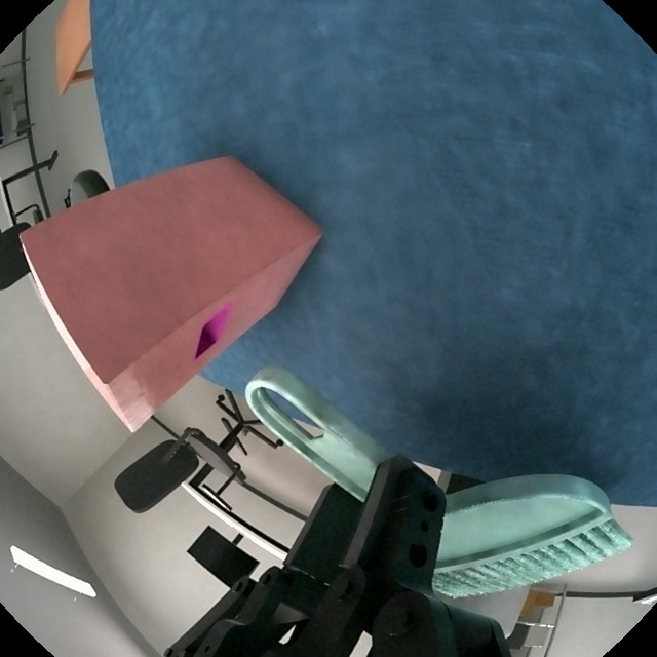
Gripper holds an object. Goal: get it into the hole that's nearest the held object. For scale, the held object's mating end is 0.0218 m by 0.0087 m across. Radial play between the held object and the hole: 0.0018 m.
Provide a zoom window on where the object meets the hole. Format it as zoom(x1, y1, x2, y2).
zoom(170, 280, 430, 540)
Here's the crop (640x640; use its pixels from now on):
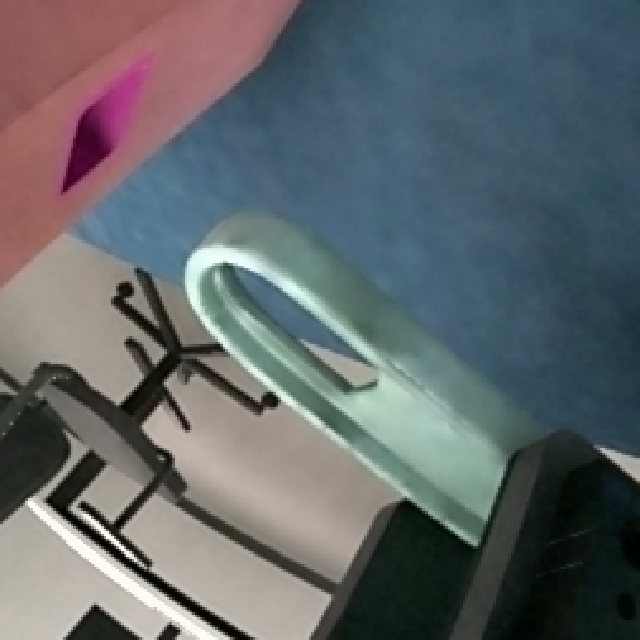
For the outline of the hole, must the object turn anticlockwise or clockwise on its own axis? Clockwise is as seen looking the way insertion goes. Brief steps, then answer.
Across its leading end, its midline runs from (186, 257) to (222, 221)
Matched to the hole, that would run from (184, 260) to (224, 218)
So it's rolled about 12° clockwise
=> anticlockwise
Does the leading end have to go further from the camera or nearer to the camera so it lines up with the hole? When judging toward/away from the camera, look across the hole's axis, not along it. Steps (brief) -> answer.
Leading end at (204, 239), hole at (100, 134)
Gap along the axis ≈ 21.0 mm
Pushed straight in, it lands at (91, 126)
Its miss has a component of 11.7 px nearer to the camera
Scale that way ≈ 1.93 px/mm
Offset = 11.7 / 1.93 = 6.1 mm
=> further
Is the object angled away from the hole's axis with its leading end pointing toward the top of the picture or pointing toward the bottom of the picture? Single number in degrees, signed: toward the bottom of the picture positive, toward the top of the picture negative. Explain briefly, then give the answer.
Leading end at (204, 239)
30 mm back along its center line: (381, 388)
If it were straight, that would be at (377, 392)
The difference has a component of 5.2 px toward the top of the picture
At about 7.55 px/mm, that's 5.2 / 7.55 = 0.7 mm
Its back end leans asin(0.7 / 30) = 1° that way, so its leading end points toward the bottom of the picture
=> 1
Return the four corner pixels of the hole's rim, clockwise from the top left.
(80, 112), (148, 61), (115, 150), (60, 197)
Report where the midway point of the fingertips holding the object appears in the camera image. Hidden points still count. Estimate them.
(502, 543)
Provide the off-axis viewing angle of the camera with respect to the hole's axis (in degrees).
75
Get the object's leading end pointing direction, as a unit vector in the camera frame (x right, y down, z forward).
[-0.75, -0.66, -0.02]
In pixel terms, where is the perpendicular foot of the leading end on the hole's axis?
(207, 239)
